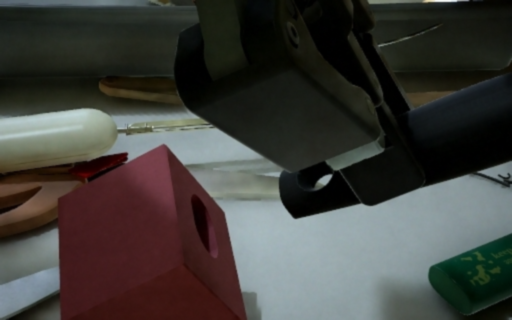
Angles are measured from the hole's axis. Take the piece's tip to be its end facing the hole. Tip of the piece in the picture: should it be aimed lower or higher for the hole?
lower
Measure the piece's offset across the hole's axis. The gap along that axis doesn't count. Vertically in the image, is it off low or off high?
Low
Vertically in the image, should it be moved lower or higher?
Higher
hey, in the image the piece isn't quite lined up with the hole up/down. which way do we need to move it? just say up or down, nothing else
up
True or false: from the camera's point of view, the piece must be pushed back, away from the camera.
False
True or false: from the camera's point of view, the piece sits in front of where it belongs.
False
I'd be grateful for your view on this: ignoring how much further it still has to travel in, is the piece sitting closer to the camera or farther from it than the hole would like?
farther
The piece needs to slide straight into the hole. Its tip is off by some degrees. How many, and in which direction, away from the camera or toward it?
7 degrees, away from the camera.
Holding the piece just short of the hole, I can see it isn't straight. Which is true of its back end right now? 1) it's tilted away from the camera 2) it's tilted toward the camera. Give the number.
2
